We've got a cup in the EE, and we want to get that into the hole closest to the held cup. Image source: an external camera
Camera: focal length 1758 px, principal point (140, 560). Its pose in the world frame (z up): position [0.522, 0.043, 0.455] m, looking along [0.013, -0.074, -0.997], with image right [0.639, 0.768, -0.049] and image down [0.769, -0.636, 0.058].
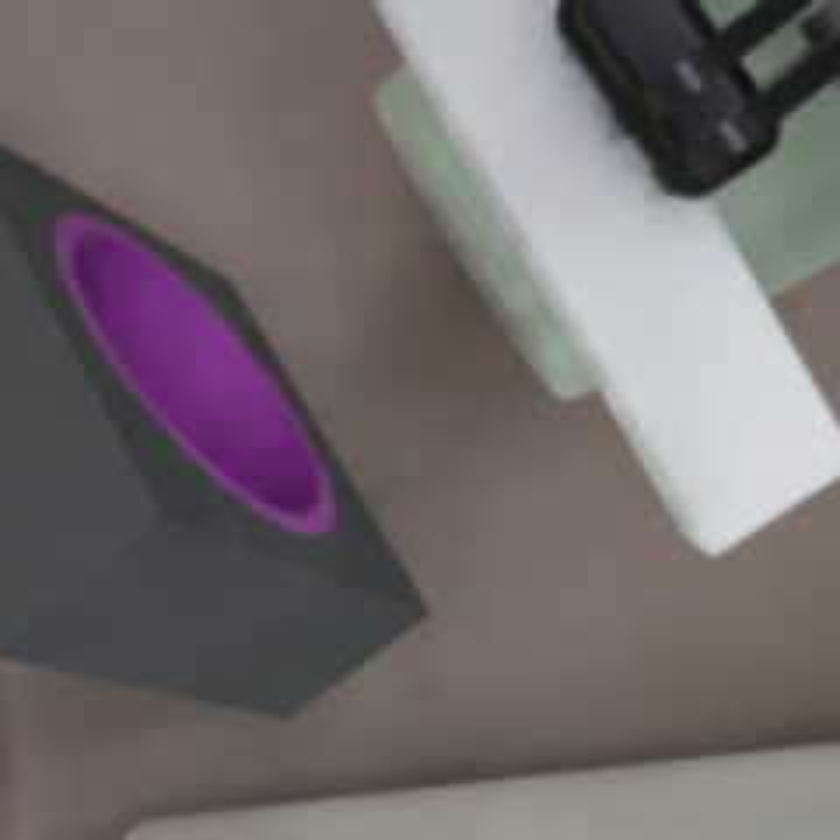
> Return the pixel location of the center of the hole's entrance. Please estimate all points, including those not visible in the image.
(199, 371)

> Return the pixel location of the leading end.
(464, 249)

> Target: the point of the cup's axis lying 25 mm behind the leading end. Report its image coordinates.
(585, 173)

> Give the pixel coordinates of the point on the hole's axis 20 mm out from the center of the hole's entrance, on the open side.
(274, 307)

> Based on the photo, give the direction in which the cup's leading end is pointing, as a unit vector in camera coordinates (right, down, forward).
[-0.84, 0.52, 0.17]

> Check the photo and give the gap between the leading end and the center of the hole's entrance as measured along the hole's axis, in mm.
57

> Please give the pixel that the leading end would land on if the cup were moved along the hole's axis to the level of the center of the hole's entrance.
(233, 442)

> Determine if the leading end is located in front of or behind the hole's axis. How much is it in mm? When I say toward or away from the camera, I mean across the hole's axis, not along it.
Can't tell exactly from this view: somewhere between 18 mm in front and 7 mm in front. I'd look again from closer, or from another side.

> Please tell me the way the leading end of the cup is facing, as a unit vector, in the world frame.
[-0.13, -0.99, -0.10]

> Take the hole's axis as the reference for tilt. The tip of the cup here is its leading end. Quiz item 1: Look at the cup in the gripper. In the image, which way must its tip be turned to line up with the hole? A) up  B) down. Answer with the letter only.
B

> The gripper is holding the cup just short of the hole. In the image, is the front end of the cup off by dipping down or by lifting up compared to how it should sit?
up

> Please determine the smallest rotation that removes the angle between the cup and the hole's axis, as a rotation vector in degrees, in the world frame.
[12, -2, 7]

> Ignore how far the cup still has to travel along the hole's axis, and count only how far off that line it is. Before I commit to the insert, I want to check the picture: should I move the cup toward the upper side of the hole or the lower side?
Move it toward the upper side in the picture.

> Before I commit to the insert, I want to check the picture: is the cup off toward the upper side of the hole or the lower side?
It's off toward the lower side in the picture.

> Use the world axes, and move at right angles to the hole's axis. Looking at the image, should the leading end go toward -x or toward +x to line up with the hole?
-x

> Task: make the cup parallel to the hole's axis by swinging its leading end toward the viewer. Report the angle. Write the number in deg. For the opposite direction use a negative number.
-11.6

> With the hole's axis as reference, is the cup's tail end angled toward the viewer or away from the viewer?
Away
